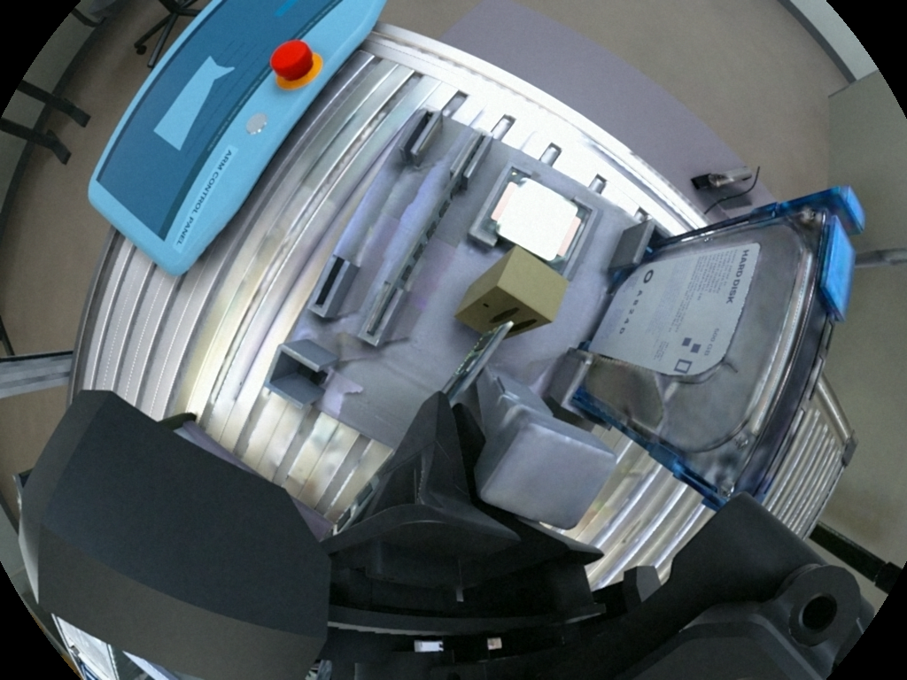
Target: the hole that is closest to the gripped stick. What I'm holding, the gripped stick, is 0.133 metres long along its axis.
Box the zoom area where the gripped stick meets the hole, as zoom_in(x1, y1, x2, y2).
zoom_in(270, 230, 610, 570)
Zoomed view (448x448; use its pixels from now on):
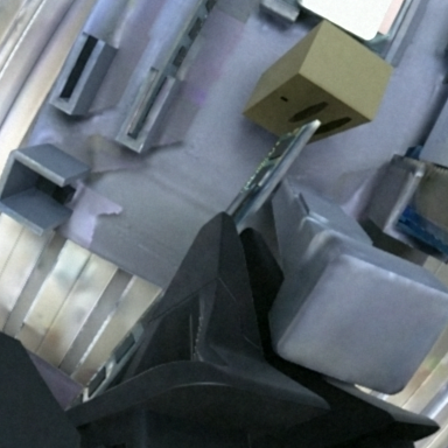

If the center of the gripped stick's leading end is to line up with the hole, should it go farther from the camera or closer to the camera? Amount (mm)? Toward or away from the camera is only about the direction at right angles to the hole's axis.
0 mm

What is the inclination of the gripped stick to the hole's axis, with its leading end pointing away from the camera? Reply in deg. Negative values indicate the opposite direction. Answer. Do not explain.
3

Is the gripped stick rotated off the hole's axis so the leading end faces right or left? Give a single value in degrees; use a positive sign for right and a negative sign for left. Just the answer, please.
11

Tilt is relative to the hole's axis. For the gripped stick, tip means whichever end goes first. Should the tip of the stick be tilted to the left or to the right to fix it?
The tip should be tilted to the left.

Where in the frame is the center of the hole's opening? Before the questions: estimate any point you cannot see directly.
(307,113)

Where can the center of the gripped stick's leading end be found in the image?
(299,129)

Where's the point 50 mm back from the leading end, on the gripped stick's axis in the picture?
(212,242)

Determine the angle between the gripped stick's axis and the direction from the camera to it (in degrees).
66°

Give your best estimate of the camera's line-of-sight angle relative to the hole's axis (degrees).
67°

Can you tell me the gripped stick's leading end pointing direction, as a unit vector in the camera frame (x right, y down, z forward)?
[0.60, -0.74, 0.31]

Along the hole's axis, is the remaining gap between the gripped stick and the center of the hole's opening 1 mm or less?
no

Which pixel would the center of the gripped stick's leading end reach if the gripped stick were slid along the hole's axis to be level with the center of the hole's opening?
(306,113)

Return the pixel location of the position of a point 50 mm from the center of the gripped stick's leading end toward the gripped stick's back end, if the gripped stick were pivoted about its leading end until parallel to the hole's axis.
(237,258)

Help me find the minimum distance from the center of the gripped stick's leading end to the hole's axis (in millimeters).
0 mm
